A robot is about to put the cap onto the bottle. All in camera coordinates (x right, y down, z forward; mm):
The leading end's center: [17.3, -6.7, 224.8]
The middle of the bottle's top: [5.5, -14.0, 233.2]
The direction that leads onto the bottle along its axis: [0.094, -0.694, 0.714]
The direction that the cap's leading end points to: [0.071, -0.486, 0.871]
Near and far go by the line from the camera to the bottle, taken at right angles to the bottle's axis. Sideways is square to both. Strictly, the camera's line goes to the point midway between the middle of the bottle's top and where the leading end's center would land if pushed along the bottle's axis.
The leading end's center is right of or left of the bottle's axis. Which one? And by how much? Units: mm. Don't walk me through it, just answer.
12.8 mm right
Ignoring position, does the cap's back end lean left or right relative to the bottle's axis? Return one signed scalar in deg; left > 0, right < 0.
-0.7
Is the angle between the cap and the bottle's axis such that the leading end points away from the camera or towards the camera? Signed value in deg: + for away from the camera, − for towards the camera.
15.0
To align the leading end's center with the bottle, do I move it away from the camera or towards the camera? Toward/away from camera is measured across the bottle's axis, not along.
away
